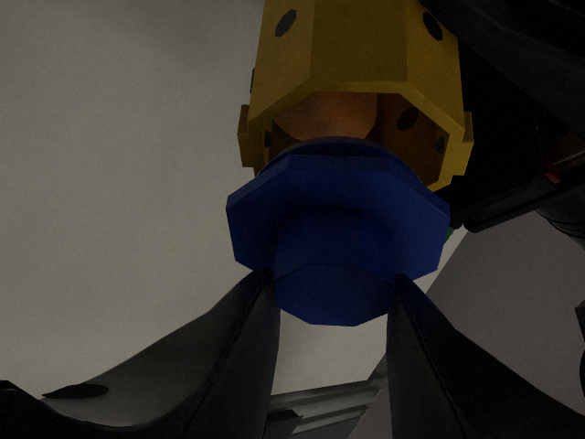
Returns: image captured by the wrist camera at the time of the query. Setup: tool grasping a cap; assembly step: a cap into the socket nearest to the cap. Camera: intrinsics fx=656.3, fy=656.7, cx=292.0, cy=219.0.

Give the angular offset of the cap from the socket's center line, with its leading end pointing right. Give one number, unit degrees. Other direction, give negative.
0

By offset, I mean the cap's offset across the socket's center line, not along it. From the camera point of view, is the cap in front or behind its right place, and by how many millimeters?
Behind, 7.5 mm

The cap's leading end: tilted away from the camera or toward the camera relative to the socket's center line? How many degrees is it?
4 degrees away
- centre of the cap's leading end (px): (338, 188)
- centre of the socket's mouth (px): (352, 155)
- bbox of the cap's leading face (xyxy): [260, 133, 417, 234]
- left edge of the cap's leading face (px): (260, 185)
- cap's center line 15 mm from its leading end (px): (335, 241)
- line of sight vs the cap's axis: 50 degrees
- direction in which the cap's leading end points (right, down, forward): [0.08, -0.79, 0.60]
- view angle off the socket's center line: 51 degrees
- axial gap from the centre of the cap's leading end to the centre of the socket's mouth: 3.8 mm
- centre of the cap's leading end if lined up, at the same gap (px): (352, 169)
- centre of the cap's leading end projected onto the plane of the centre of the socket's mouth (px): (338, 175)
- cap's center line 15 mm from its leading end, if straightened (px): (335, 244)
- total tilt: 4 degrees
